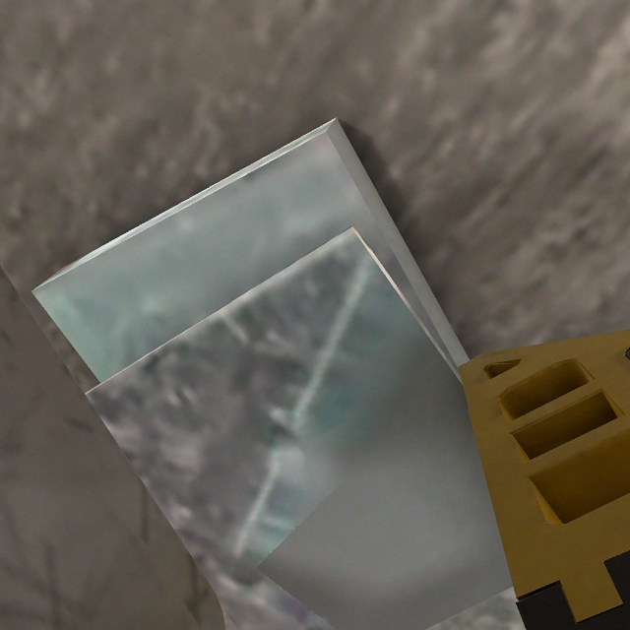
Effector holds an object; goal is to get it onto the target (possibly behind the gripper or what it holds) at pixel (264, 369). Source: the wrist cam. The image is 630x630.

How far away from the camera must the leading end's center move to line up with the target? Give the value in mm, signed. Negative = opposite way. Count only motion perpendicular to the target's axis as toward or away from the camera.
-10.4
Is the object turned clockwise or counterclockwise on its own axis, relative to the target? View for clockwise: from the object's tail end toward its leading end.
Counterclockwise
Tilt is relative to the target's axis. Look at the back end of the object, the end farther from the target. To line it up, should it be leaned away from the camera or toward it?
Away
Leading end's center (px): [326, 479]
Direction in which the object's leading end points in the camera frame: [0.14, -0.31, 0.94]
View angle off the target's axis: 33 deg
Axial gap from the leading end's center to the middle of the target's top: 13.1 mm
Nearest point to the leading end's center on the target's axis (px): [248, 406]
